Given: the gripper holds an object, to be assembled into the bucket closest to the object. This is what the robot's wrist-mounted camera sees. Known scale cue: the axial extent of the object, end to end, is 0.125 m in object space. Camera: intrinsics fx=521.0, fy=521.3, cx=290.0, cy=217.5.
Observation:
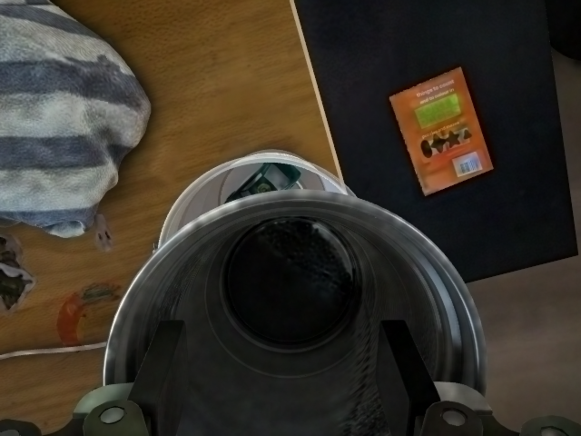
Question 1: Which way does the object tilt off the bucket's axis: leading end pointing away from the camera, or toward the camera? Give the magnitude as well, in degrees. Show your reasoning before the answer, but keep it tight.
If it were straight, the object would be seen about 22° from end-on
It's seen about 12° from end-on
Its tail end leans 22 - 12 = 10° toward the camera, so its leading end points away from the camera
Final answer: away, 10°
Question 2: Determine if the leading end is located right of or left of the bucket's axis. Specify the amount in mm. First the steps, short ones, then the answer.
Leading end at (289, 279), bucket at (267, 266)
Gap along the axis ≈ 18.3 mm
Pushed straight in, it lands at (289, 266)
Its miss has a component of 21.5 px right
Scale that way ≈ 1.92 px/mm
Offset = 21.5 / 1.92 = 11.2 mm
Final answer: right, 11.2 mm
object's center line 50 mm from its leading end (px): (292, 305)
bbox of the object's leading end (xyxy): [224, 214, 354, 342]
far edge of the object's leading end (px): (287, 343)
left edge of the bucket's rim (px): (162, 262)
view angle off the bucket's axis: 20°
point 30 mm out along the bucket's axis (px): (265, 288)
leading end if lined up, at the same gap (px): (266, 278)
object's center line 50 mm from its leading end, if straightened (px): (290, 326)
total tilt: 10°
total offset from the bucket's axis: 11.2 mm
